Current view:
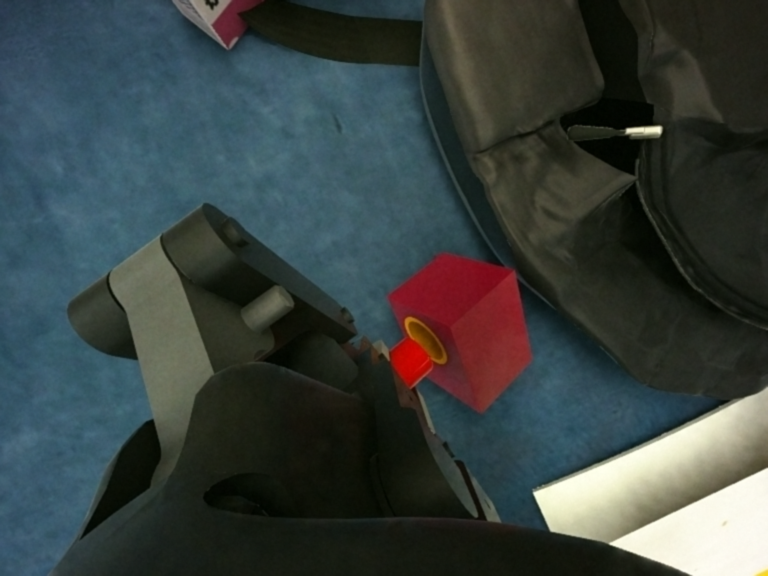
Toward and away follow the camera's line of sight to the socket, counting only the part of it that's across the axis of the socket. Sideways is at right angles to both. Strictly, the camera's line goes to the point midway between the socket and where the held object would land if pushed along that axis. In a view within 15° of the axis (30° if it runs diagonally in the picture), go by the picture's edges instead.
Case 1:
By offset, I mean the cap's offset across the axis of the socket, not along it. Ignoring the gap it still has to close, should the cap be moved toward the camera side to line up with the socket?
No

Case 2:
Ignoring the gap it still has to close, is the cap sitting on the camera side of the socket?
Yes
